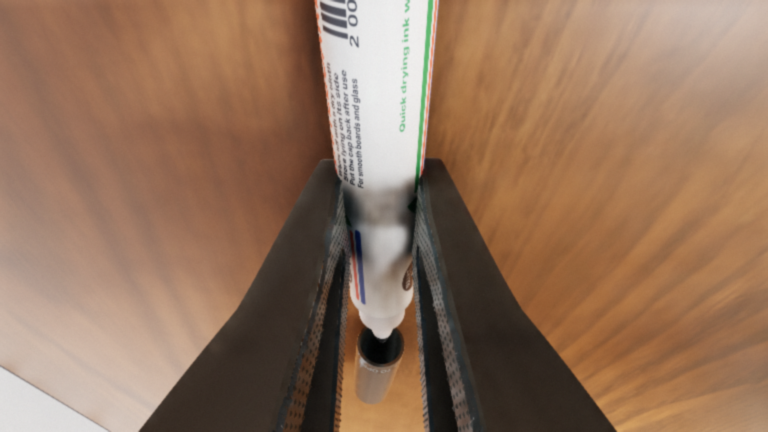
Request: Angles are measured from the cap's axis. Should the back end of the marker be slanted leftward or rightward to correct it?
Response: It should be slanted rightward.
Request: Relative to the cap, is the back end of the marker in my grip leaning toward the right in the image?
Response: No
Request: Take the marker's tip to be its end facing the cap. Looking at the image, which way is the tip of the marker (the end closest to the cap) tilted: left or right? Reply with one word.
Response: right
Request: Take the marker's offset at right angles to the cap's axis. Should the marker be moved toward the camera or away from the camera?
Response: away from the camera
